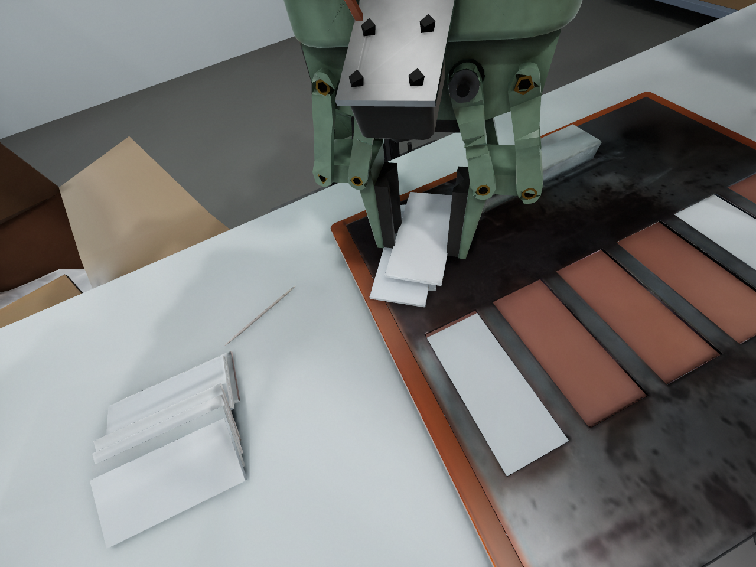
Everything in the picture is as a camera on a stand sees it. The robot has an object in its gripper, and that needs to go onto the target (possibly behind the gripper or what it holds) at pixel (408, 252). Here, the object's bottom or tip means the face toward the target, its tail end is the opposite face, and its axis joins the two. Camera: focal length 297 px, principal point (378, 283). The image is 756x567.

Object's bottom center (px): (424, 234)
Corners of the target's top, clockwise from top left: (394, 209), (442, 213), (425, 306), (368, 297)
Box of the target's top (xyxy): [368, 209, 442, 306]
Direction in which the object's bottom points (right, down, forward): [0.13, 0.52, 0.84]
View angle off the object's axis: 41°
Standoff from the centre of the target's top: 5.5 mm
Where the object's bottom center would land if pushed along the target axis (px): (424, 240)
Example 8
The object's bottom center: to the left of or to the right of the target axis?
Right
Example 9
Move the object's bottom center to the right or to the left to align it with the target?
Left
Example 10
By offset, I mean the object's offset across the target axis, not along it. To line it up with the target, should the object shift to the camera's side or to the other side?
the camera's side
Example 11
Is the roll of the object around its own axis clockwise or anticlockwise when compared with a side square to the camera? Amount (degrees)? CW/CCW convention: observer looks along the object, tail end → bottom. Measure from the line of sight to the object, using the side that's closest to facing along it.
Clockwise, 11°
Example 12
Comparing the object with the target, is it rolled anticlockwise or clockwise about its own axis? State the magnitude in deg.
Clockwise, 1°
